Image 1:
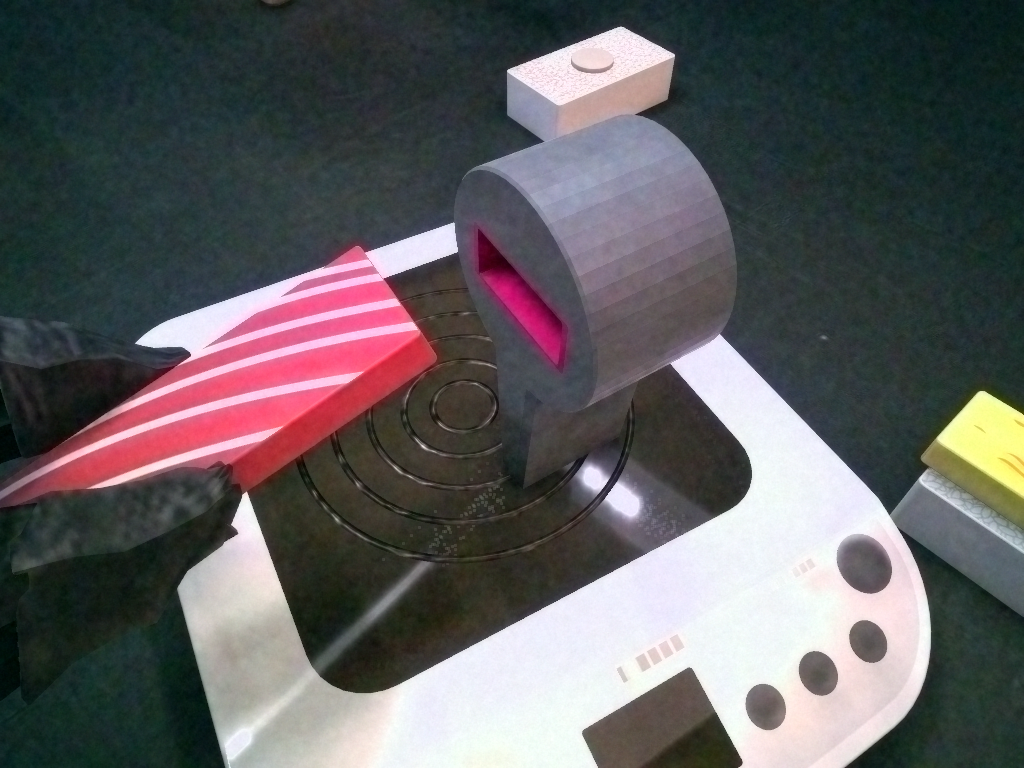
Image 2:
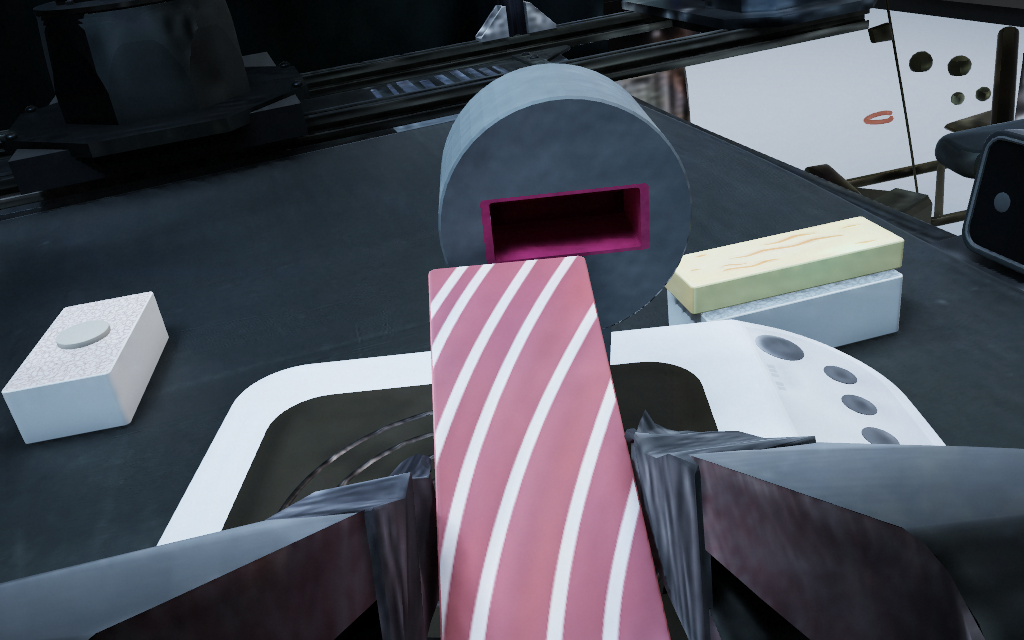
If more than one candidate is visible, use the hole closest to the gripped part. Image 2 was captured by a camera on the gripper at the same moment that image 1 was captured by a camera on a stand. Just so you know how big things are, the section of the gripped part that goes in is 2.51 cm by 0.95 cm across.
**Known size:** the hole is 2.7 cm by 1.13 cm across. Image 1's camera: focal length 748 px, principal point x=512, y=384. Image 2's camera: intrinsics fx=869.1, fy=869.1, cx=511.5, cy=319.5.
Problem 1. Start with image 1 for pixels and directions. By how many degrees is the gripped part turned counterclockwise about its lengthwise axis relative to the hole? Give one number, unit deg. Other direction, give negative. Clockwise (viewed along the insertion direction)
-1
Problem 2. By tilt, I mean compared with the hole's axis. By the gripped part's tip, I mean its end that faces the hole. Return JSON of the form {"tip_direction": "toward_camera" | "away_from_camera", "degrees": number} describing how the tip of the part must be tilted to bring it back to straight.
{"tip_direction": "away_from_camera", "degrees": 13}
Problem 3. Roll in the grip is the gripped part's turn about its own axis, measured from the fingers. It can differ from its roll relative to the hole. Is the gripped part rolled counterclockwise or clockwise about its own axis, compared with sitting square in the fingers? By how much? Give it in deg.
3 degrees clockwise
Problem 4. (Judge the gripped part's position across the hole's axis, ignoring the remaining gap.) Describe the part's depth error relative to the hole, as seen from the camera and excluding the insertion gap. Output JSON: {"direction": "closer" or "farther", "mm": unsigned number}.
{"direction": "farther", "mm": 9.2}
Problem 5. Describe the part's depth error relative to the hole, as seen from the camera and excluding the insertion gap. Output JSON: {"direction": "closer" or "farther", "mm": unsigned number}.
{"direction": "farther", "mm": 9.2}
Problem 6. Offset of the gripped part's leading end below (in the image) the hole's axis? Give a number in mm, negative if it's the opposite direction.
-7.6
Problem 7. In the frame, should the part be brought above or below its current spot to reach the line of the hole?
Below
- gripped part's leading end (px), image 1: x=399, y=299
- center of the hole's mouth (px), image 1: x=517, y=296
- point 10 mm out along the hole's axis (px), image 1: x=468, y=317
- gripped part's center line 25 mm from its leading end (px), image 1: x=281, y=379
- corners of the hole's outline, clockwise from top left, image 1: x=477, y=227, x=562, y=323, x=557, y=367, x=478, y=273
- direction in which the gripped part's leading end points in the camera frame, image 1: [0.81, -0.57, 0.10]
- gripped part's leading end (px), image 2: x=507, y=282
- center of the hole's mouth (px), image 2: x=566, y=225
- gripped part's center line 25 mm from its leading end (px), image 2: x=522, y=396
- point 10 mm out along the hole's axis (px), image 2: x=573, y=245
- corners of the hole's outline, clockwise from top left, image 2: x=488, y=203, x=639, y=187, x=641, y=246, x=495, y=262
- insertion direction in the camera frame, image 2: [-0.06, -0.45, 0.89]
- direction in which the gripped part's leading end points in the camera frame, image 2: [-0.09, -0.68, 0.72]
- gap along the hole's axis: 17.5 mm
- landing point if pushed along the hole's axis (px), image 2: x=502, y=242
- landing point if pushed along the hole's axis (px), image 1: x=483, y=264
